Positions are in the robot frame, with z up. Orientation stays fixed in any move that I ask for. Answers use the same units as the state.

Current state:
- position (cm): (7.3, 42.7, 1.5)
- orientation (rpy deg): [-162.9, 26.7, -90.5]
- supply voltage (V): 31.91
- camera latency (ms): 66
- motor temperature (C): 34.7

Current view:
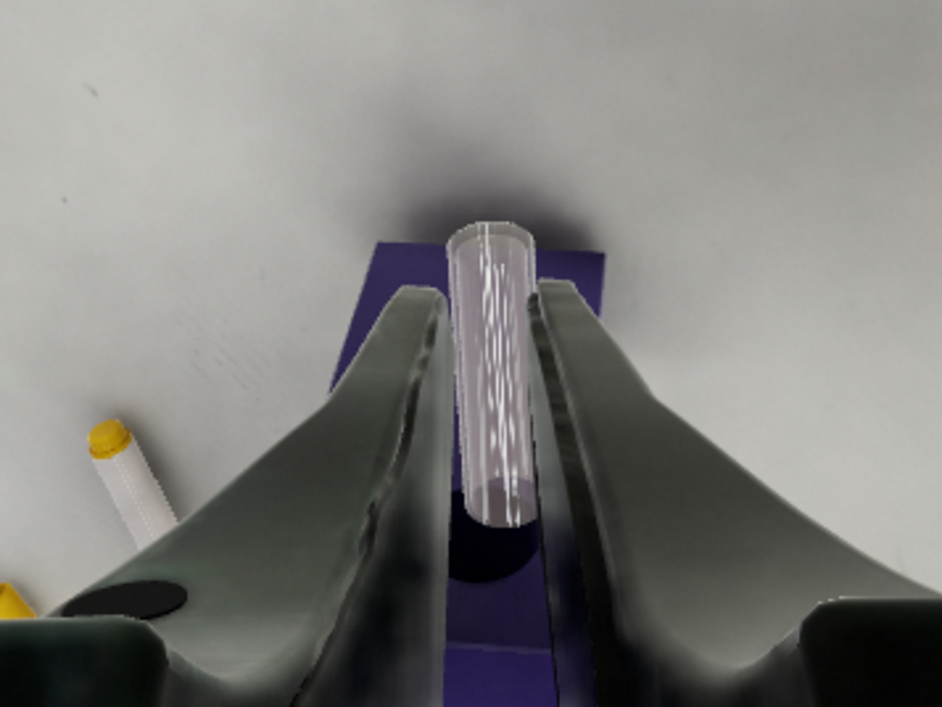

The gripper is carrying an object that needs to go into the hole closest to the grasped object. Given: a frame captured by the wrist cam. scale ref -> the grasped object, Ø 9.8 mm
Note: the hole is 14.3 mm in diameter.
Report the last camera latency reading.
66 ms
